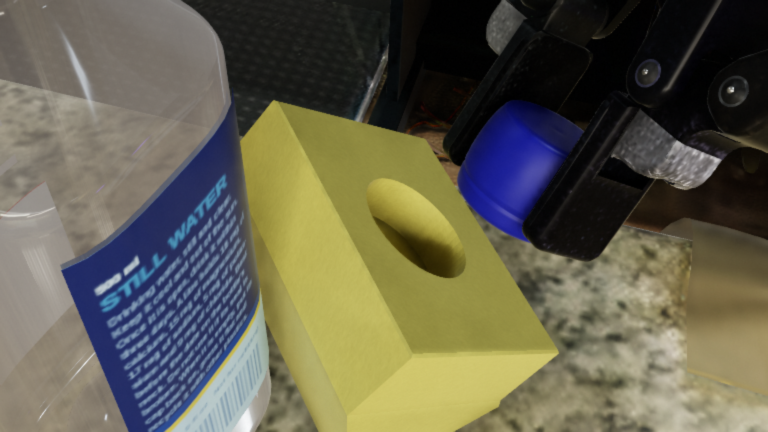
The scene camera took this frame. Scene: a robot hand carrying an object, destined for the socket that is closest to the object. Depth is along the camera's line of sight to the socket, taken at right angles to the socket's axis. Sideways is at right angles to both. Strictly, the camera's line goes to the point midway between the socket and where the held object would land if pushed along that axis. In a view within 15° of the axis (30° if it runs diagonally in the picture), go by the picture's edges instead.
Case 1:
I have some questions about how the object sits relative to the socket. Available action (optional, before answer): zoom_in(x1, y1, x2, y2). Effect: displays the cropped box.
zoom_in(270, 30, 640, 400)
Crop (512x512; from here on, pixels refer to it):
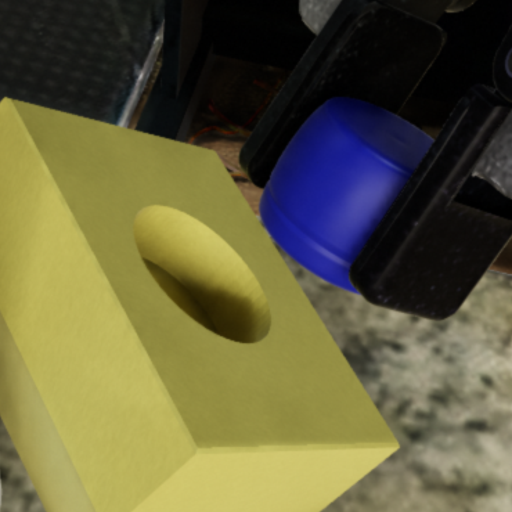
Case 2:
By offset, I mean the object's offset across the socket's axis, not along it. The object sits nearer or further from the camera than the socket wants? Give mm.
Nearer, 11.1 mm.
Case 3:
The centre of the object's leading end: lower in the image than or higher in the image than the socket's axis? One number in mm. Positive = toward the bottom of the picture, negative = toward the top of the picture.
12.9
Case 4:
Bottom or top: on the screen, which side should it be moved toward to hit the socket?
top
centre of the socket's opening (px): (203, 272)
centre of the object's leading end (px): (329, 248)
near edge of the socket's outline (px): (171, 300)
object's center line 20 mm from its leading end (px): (389, 155)
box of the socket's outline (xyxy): [133, 205, 270, 342]
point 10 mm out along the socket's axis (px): (237, 239)
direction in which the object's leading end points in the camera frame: [-0.45, 0.78, 0.44]
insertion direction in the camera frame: [-0.62, 0.64, 0.46]
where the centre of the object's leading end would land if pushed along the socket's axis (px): (232, 339)
